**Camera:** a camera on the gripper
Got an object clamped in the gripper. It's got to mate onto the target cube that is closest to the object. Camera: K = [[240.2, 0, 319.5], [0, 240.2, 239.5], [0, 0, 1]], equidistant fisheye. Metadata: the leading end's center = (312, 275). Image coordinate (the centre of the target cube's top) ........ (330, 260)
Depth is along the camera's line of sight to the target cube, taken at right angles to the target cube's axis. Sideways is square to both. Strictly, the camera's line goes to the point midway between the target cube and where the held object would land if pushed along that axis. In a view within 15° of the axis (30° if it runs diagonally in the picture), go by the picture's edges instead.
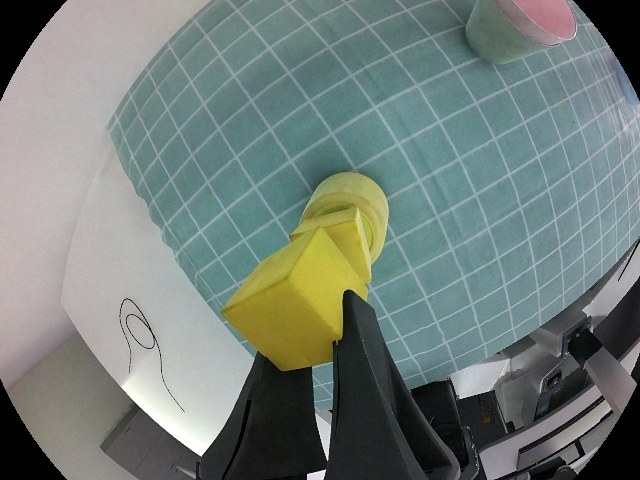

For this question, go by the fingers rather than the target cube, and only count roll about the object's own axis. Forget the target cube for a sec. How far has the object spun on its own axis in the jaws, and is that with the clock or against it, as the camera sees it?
2.3 degrees against the clock
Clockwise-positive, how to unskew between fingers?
+2.3°
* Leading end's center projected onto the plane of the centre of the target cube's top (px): (321, 257)
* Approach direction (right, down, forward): [0.18, -0.31, 0.93]
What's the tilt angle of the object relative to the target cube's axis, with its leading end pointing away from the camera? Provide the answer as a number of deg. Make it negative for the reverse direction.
-9.3
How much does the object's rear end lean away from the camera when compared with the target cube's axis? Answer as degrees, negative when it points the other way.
9.3
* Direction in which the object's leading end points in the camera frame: [0.24, -0.44, 0.86]
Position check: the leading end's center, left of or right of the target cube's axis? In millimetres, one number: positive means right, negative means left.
-4.7
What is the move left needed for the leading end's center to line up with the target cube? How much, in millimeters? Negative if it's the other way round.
-4.7
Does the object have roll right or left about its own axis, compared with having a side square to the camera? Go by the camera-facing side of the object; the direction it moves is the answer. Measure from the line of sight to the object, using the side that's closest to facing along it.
Right
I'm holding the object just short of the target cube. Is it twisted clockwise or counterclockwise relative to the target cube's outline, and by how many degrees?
Counterclockwise, 18.5 degrees.
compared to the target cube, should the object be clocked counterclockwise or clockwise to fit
clockwise
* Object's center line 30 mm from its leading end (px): (288, 326)
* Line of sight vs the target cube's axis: 24.5°
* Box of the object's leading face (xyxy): [260, 223, 368, 314]
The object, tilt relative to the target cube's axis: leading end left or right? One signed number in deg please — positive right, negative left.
0.5
